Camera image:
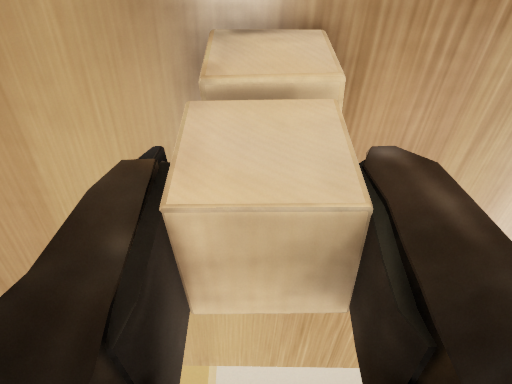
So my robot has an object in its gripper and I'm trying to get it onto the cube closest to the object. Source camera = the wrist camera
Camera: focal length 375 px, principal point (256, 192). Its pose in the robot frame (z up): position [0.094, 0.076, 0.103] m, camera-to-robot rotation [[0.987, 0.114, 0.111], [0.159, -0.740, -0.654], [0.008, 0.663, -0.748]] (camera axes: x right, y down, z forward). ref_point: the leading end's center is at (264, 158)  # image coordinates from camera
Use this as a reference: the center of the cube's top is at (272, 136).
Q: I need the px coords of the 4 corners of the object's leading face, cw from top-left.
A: (184, 100), (341, 95), (328, 205), (204, 208)

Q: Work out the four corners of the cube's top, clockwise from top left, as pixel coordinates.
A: (196, 78), (349, 73), (334, 183), (212, 187)

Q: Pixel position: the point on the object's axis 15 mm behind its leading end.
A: (265, 205)

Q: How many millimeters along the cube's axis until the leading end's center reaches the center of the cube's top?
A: 6 mm

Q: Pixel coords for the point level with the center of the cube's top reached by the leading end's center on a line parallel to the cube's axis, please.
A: (264, 144)

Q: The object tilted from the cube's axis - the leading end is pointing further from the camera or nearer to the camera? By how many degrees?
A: 1° nearer

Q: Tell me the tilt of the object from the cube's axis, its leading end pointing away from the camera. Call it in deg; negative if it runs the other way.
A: -1

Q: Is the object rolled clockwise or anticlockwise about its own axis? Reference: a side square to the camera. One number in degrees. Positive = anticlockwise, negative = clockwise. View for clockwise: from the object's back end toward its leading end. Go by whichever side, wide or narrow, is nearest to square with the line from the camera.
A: 1

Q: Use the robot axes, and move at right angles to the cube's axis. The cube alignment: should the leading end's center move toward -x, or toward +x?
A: +x

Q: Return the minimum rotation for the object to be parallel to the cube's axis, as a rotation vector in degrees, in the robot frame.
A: [-1, 1, 0]

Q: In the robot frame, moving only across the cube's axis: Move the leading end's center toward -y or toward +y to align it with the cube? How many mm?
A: 2 mm +y

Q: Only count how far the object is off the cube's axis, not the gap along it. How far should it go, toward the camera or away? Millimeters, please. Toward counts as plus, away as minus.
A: +2 mm

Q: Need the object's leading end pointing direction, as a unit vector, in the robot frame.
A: [0.01, 0.01, -1.00]

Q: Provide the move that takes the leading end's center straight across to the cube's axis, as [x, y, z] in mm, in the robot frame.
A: [1.7, 2.3, 0.0]

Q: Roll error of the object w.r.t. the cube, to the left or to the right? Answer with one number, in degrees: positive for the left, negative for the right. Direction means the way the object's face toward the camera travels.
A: 0
